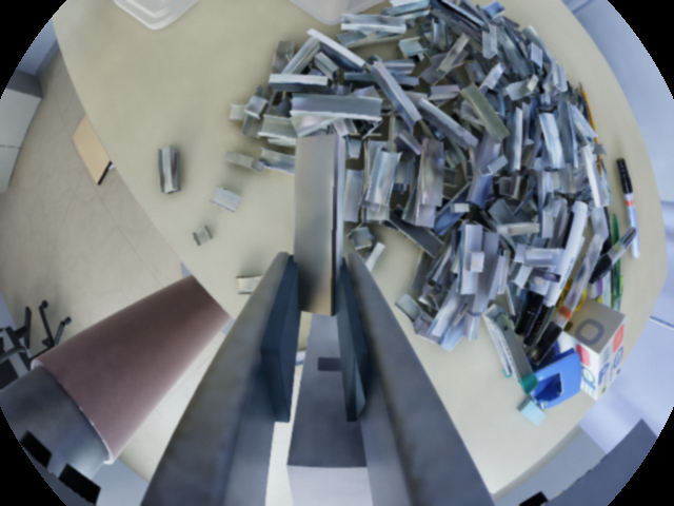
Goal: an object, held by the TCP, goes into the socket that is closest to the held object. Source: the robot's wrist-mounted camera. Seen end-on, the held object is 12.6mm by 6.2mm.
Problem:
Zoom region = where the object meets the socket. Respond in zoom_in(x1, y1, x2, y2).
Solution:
zoom_in(150, 140, 430, 420)
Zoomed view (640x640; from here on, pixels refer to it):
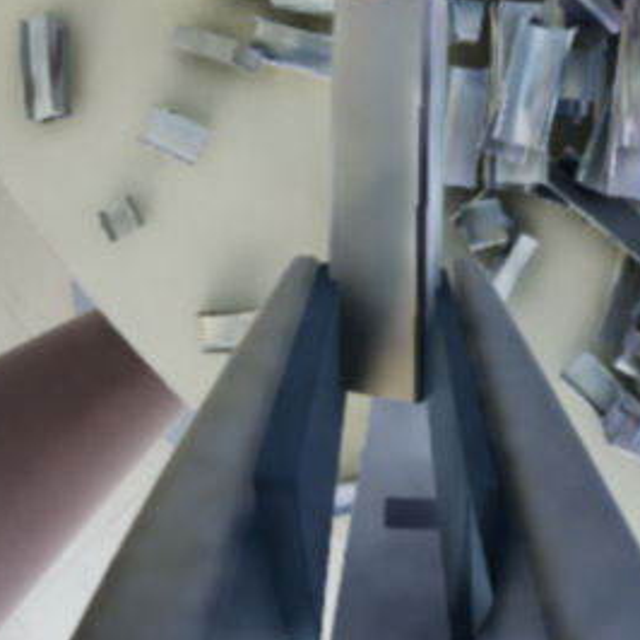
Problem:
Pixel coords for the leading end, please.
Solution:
(382, 387)
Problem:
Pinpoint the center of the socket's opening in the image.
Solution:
(434, 513)
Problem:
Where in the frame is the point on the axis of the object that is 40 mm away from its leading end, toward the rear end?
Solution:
(388, 65)
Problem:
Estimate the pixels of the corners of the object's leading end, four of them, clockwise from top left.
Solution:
(328, 387), (350, 373), (437, 387), (420, 404)
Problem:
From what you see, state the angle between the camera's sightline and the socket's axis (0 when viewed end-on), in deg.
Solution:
56°
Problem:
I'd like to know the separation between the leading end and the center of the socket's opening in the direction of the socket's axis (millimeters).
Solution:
19.2 mm
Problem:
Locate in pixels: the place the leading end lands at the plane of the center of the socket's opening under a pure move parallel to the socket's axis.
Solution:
(381, 512)
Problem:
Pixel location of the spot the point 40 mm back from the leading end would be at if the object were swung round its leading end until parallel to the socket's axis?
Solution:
(393, 65)
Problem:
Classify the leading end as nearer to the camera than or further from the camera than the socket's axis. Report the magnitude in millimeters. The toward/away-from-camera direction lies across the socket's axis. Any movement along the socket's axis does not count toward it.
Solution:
nearer, 0.2 mm
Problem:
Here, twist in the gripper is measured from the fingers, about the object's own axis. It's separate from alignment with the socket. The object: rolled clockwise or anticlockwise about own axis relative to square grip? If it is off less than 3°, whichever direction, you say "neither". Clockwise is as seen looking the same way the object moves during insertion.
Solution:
clockwise
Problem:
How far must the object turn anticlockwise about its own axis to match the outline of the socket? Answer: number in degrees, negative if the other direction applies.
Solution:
21
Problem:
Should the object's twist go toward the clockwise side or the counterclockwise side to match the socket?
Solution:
counterclockwise
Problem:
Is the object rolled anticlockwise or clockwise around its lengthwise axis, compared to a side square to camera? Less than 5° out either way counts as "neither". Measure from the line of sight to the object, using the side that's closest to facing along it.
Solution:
clockwise
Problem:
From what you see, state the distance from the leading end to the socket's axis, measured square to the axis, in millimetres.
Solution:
7.5 mm
